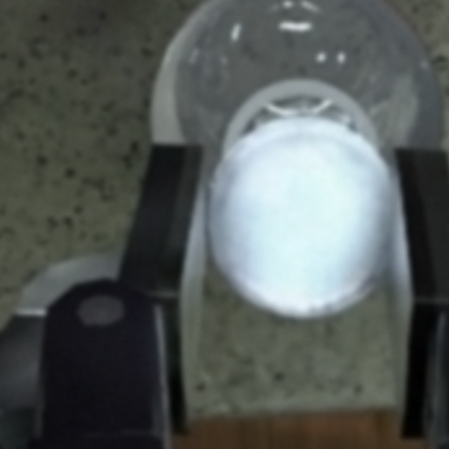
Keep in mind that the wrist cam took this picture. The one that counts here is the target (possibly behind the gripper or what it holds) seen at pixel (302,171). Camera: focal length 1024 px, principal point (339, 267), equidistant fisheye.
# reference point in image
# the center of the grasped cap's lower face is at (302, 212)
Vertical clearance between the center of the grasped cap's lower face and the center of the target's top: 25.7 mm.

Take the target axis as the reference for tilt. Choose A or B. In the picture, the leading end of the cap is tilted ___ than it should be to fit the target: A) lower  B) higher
A

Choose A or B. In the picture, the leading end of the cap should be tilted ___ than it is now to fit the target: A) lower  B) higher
B

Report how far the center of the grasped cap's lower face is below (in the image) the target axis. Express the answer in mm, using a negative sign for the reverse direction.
0.2
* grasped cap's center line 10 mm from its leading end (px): (302, 221)
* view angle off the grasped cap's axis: 8°
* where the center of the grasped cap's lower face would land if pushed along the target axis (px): (301, 172)
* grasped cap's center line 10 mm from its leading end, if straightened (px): (302, 231)
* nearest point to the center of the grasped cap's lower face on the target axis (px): (303, 210)
